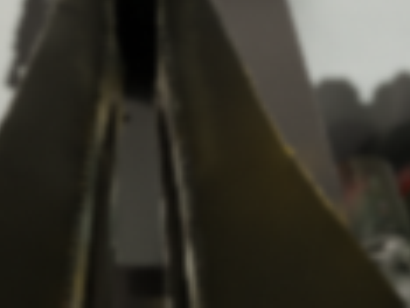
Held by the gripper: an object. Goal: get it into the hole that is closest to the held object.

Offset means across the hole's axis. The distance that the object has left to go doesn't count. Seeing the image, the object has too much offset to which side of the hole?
The left
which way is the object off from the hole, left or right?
left
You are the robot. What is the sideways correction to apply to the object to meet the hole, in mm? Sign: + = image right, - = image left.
+4.2 mm
